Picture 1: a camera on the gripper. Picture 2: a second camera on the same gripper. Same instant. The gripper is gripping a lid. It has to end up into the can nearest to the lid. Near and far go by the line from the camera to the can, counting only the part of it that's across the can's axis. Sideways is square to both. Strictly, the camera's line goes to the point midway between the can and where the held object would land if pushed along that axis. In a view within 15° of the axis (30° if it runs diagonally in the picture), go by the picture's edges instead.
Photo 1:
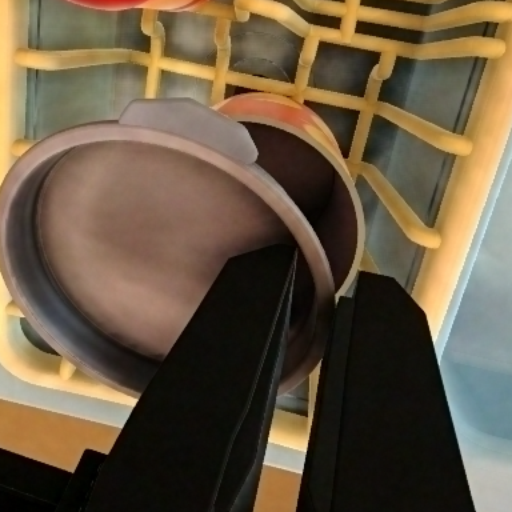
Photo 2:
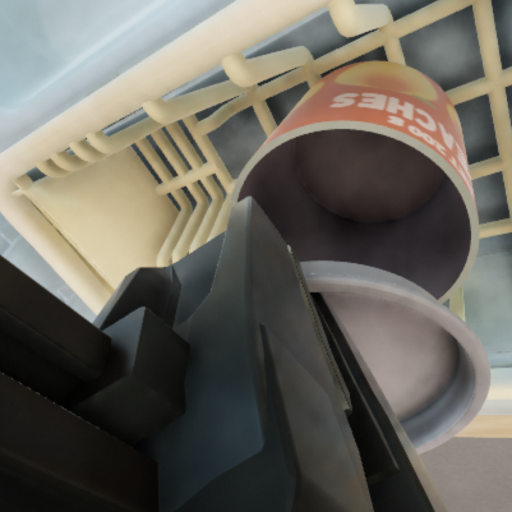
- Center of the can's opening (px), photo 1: (241, 234)
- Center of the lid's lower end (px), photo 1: (170, 262)
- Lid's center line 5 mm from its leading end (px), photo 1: (160, 279)
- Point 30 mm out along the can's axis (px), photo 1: (221, 295)
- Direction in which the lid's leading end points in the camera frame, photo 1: [0.22, -0.45, 0.87]
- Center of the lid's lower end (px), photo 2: (321, 363)
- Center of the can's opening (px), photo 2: (343, 242)
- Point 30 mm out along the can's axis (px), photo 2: (319, 329)
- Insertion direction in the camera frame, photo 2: [0.28, -0.63, 0.73]
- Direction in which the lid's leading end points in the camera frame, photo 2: [0.07, -0.63, 0.77]
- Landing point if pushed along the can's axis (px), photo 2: (343, 277)
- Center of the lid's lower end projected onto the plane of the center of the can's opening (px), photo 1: (202, 209)

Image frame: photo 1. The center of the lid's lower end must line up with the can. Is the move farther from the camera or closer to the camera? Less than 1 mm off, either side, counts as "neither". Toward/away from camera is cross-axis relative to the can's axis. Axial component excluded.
Farther

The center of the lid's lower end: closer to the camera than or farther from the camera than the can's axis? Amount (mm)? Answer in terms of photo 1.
Closer, 2 mm

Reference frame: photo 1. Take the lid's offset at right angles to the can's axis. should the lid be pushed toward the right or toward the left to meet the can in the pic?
toward the right

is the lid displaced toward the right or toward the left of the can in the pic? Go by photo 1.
toward the left

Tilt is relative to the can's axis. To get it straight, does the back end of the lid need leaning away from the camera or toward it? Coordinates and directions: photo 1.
Toward the camera

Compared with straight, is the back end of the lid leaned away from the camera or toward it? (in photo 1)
Away from the camera

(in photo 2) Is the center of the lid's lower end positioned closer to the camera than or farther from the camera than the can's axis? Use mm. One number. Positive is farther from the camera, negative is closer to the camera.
12

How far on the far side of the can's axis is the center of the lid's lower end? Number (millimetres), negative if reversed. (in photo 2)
12

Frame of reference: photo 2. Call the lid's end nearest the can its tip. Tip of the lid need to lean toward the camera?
Yes

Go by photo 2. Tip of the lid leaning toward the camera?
No
